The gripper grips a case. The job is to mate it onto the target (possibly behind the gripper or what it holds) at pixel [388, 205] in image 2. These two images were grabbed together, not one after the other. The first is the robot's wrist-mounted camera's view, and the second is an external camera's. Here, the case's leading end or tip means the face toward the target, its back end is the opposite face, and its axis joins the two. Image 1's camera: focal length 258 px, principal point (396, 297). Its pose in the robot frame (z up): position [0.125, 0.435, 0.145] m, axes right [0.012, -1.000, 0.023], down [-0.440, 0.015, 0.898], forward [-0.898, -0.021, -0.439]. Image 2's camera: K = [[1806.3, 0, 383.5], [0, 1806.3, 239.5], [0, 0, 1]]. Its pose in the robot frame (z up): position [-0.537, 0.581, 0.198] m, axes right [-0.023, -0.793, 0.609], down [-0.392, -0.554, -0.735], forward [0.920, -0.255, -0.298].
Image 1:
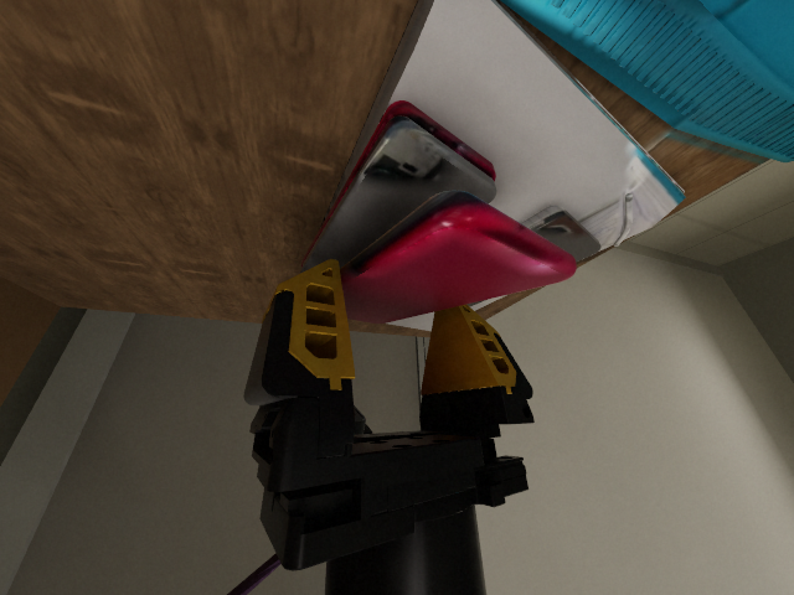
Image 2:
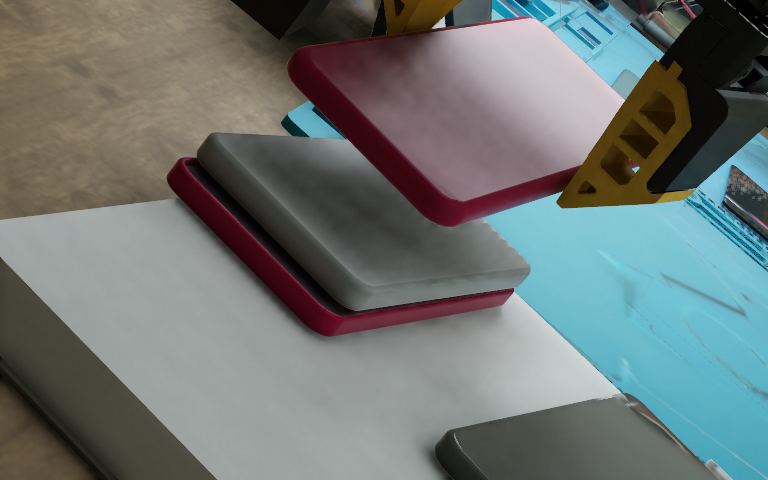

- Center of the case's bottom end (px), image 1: (396, 284)
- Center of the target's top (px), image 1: (380, 243)
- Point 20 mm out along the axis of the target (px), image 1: (380, 269)
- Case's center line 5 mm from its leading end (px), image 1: (395, 292)
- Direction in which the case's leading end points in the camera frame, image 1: [0.07, -0.96, 0.28]
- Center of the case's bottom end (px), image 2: (484, 120)
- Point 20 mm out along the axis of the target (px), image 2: (427, 158)
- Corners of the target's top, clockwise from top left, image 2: (205, 128), (404, 139), (538, 269), (367, 292)
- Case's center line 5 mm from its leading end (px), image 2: (493, 108)
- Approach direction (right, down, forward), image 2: [-0.61, 0.73, 0.30]
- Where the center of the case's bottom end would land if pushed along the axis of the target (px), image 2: (411, 208)
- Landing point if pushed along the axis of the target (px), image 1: (395, 231)

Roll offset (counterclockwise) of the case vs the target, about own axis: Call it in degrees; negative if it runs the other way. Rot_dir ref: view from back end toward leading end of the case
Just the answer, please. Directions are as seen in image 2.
0

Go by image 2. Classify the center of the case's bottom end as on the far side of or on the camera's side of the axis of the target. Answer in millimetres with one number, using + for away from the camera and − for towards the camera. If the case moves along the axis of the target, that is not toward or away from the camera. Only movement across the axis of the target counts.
14.2

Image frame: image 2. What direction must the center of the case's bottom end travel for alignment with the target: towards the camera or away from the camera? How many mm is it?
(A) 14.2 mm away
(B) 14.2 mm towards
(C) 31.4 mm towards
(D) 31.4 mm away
B

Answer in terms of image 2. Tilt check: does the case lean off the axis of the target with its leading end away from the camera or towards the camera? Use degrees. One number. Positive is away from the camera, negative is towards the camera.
11

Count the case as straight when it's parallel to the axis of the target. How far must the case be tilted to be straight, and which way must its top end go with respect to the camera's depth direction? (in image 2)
11 degrees, top end away from the camera
